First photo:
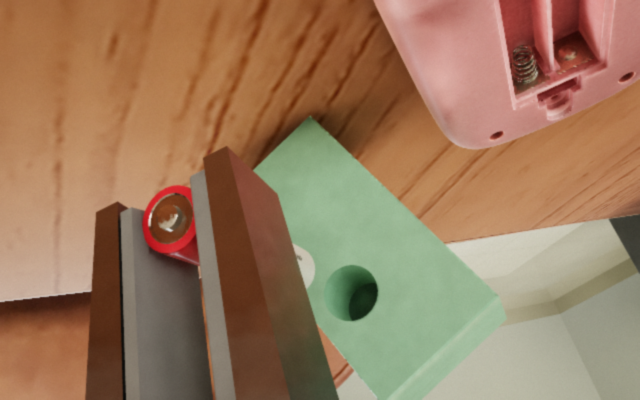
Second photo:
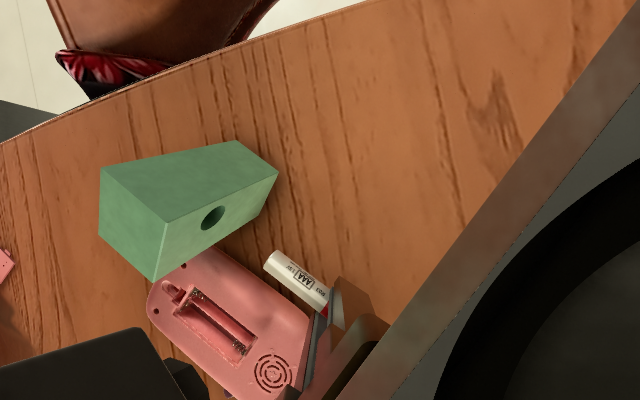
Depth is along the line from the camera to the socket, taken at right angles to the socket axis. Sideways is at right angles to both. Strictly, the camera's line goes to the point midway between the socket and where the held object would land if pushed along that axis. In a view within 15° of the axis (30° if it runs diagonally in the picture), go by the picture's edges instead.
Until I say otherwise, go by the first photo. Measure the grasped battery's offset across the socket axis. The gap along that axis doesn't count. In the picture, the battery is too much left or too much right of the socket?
Too much left

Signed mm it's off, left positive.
2.2 mm

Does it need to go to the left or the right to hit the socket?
right

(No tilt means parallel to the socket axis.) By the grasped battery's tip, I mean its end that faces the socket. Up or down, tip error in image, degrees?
Up 3°

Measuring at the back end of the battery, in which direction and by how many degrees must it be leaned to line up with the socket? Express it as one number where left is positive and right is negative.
-2°

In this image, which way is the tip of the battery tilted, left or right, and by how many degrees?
Right, 2 degrees

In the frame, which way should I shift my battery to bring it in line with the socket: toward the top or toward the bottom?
top

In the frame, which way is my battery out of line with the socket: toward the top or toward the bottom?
bottom
